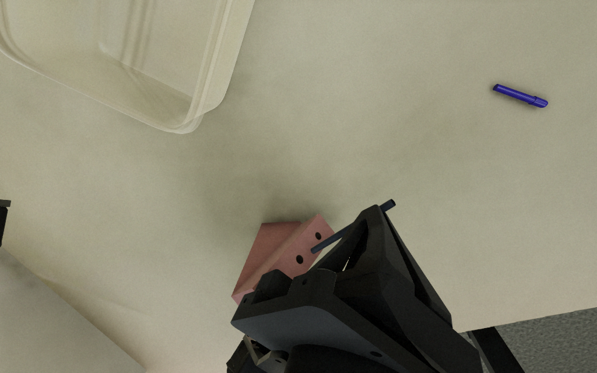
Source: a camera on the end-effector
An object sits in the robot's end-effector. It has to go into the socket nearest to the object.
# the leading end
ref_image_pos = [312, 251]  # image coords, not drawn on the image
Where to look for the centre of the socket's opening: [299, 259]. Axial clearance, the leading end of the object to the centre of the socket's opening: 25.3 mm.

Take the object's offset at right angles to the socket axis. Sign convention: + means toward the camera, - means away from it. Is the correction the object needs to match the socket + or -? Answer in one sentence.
The correction is -.
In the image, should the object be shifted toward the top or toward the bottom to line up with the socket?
Toward the bottom
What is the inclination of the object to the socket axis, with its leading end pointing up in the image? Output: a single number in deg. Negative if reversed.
-5.2
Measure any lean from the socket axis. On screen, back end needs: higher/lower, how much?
Lower, 5.2°
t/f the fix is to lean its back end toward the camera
true
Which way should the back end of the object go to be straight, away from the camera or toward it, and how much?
Toward the camera, 8.0 degrees.
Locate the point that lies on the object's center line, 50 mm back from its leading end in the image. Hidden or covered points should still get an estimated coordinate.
[357, 224]
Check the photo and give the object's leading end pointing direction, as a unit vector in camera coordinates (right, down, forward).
[-0.64, 0.55, 0.53]
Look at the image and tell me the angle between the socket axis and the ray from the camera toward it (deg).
39.8°
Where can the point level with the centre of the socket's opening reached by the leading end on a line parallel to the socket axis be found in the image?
[295, 258]
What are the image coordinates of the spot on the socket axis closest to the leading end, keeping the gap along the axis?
[316, 251]
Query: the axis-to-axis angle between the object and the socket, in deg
9.6°
